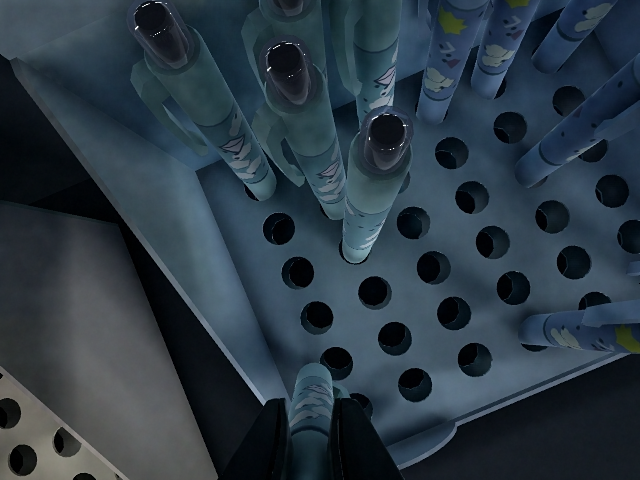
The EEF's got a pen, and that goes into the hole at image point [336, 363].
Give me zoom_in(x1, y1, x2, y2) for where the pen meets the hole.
zoom_in(260, 320, 380, 440)
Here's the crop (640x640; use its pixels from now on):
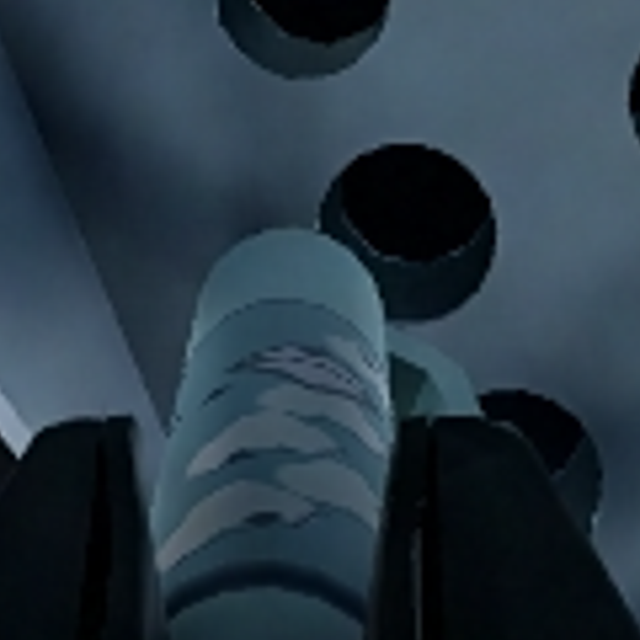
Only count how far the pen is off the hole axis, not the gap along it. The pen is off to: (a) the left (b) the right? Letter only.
a
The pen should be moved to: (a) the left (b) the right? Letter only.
b
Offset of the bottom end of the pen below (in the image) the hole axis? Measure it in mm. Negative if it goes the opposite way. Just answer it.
3.3
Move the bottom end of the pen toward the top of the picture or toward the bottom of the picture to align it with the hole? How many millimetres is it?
Up, 3.3 mm
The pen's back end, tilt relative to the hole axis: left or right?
Right
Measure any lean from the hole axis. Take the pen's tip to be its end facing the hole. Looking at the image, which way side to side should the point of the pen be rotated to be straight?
Right
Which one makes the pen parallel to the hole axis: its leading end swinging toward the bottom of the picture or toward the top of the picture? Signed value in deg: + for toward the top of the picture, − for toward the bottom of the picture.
1
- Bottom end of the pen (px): [291, 286]
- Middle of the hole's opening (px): [406, 234]
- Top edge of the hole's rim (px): [406, 142]
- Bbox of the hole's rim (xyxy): [317, 143, 495, 323]
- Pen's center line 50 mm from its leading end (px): [278, 466]
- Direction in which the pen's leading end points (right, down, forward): [0.00, 0.07, 1.00]
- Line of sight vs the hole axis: 10°
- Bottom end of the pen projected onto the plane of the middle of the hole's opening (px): [293, 283]
